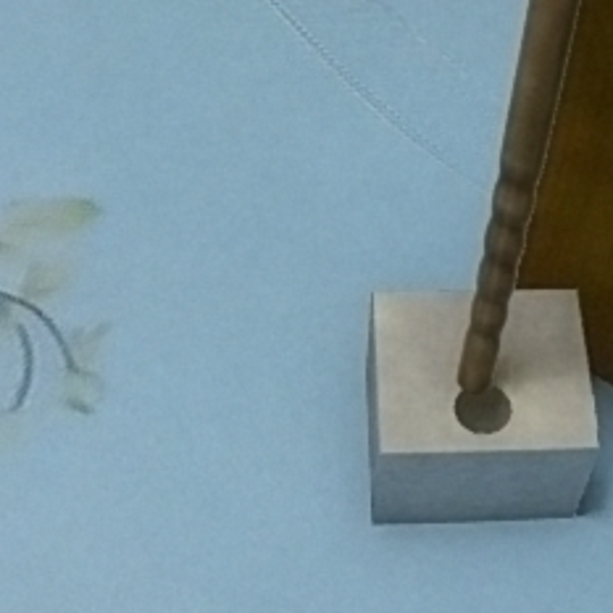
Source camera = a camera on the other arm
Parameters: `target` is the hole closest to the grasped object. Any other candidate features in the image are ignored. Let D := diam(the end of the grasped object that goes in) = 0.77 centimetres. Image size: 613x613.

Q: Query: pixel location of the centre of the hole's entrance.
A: (482, 408)
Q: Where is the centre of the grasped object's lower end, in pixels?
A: (473, 380)
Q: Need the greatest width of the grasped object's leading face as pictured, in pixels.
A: 37 px
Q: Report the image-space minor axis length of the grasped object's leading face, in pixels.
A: 30 px
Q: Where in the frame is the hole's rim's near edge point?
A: (477, 434)
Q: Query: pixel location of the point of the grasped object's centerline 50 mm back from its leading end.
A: (506, 228)
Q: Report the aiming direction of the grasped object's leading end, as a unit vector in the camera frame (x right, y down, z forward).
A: [-0.05, 0.65, 0.76]
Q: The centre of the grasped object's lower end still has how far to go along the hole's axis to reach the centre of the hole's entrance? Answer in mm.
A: 1.5 mm
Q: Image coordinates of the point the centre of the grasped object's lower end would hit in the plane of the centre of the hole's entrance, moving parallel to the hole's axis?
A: (473, 384)
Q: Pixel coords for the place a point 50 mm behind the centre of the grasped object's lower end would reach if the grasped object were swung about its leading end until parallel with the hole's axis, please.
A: (501, 241)
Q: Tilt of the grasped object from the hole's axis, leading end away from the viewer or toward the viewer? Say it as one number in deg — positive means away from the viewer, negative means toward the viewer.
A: -3.6
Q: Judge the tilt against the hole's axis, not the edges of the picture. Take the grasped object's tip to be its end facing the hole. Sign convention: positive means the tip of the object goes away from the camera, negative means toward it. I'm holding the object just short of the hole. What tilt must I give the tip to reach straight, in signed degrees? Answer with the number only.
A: 3.6
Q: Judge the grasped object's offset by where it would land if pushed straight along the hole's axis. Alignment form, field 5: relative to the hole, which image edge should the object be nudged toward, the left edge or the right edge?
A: Right edge
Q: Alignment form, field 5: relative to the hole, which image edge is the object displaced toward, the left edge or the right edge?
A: Left edge
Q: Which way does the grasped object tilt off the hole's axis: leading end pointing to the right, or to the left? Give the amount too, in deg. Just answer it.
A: Left, 0.5°
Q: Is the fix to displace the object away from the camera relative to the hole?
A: No
